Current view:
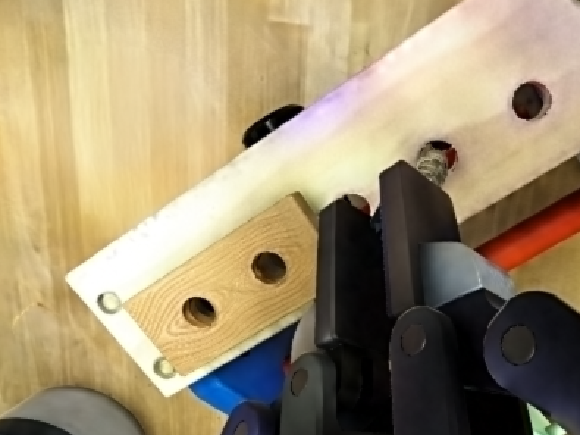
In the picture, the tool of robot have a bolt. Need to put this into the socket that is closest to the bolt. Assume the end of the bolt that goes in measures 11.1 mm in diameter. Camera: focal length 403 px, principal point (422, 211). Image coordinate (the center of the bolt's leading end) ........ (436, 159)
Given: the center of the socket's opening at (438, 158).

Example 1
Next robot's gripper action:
Swing the bolt's rear end 10° right and 17° up in the image, pivoting on its leading end. Then slide it straight in.
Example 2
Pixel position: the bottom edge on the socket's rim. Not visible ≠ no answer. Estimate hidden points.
(438, 177)
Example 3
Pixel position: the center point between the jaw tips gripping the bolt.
(385, 203)
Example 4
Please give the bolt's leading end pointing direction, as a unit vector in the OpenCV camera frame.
[0.21, -0.49, 0.85]
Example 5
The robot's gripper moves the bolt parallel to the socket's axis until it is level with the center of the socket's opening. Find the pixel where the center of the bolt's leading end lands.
(436, 158)
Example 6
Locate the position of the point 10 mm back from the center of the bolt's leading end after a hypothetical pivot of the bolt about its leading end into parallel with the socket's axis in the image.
(436, 161)
